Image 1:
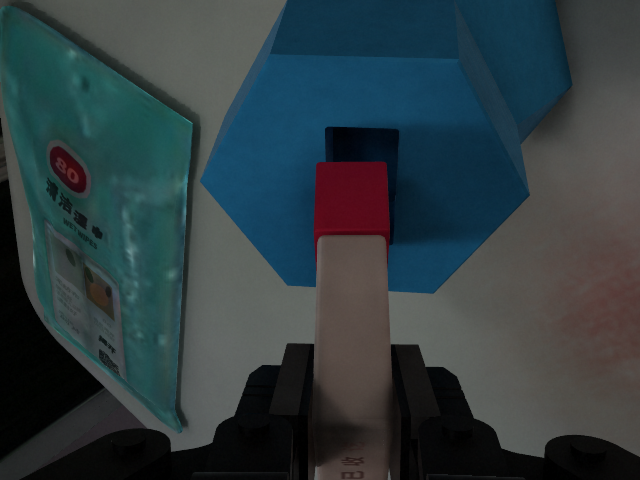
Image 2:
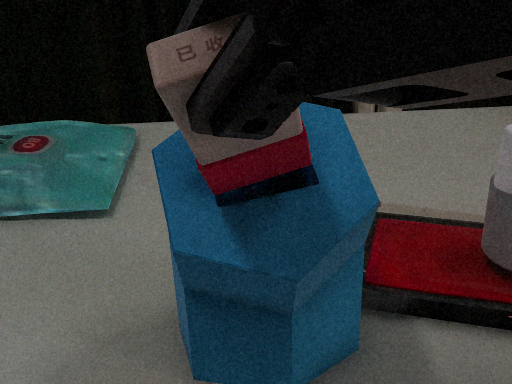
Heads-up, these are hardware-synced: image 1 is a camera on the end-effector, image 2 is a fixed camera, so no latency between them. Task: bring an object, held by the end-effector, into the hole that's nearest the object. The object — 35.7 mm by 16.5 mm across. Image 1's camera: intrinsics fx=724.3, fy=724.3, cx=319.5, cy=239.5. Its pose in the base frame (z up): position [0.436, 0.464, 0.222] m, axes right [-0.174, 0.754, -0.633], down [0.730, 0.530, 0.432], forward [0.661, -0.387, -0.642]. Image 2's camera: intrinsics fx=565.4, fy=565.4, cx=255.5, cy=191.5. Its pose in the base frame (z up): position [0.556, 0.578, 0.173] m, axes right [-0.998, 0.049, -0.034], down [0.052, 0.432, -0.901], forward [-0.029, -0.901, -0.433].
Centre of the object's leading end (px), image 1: (351, 210)
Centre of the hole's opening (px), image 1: (361, 189)
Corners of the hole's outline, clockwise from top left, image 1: (324, 126), (399, 128), (393, 245), (327, 242)
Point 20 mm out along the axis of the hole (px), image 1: (355, 240)
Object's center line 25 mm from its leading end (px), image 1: (351, 293)
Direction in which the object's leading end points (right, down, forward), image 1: [0.02, -0.79, 0.62]
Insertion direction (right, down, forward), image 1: [0.10, -0.65, 0.75]
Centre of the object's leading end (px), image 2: (256, 160)
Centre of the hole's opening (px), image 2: (262, 174)
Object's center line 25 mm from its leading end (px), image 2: (243, 124)
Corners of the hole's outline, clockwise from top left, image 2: (206, 165), (304, 143), (319, 183), (217, 207)
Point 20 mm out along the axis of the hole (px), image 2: (263, 142)
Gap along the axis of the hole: 6.9 mm
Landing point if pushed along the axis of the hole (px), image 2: (256, 170)
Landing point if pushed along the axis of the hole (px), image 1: (353, 194)
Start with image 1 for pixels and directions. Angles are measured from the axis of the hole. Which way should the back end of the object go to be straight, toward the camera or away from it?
Toward the camera, by 11°.
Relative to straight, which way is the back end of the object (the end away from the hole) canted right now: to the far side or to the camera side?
Far side
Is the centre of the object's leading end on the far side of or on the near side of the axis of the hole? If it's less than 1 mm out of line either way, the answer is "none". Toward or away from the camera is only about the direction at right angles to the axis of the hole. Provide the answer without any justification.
Far side
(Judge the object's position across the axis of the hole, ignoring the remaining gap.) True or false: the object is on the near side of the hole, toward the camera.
False
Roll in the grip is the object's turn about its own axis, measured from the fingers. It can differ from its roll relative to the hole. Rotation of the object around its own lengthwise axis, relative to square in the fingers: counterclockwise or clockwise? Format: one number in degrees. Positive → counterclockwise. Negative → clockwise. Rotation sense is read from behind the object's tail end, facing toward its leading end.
1
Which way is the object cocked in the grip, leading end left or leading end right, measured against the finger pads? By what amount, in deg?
0°
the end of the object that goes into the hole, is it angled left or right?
left
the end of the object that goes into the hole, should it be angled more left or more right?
right
